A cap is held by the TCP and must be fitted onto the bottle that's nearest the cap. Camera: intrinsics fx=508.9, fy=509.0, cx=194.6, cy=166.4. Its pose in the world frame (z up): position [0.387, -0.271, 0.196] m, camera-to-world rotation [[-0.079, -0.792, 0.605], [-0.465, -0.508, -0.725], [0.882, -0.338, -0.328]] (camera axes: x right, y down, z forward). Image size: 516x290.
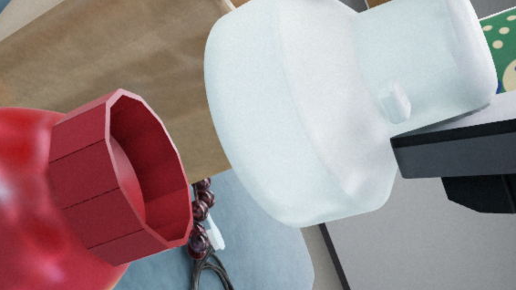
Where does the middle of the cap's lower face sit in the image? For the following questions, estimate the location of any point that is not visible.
x=272, y=119
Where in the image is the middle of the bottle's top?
x=154, y=166
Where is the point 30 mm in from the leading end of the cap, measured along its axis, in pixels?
x=438, y=53
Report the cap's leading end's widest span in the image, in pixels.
226 px
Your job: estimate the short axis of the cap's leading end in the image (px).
100 px
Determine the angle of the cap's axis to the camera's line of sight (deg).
64°
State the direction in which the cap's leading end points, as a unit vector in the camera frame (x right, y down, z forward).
[-0.76, 0.28, 0.58]
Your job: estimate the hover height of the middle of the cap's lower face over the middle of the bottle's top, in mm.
28.0 mm
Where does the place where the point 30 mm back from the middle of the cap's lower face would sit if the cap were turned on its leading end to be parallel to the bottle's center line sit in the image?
x=437, y=53
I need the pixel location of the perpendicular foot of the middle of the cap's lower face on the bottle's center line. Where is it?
x=276, y=118
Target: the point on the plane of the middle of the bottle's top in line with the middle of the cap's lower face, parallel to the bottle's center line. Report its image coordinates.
x=146, y=168
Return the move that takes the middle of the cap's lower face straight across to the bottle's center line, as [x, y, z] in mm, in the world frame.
[2.5, -3.1, 0.0]
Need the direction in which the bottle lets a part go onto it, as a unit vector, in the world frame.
[0.00, 0.00, -1.00]
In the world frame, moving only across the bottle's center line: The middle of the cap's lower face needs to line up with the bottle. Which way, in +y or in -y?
-y
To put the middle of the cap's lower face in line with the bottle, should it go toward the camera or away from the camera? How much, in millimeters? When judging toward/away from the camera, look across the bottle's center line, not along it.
away, 4.0 mm
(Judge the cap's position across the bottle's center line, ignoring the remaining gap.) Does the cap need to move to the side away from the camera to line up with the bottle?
Yes
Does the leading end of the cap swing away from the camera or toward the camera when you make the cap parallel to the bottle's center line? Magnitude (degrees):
toward, 16°
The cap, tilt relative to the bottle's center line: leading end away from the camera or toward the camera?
away
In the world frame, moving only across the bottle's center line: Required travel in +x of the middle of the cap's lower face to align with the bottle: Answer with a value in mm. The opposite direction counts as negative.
+2.5
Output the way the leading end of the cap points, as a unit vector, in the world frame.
[0.19, -0.21, -0.96]
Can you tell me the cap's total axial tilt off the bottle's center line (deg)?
16°
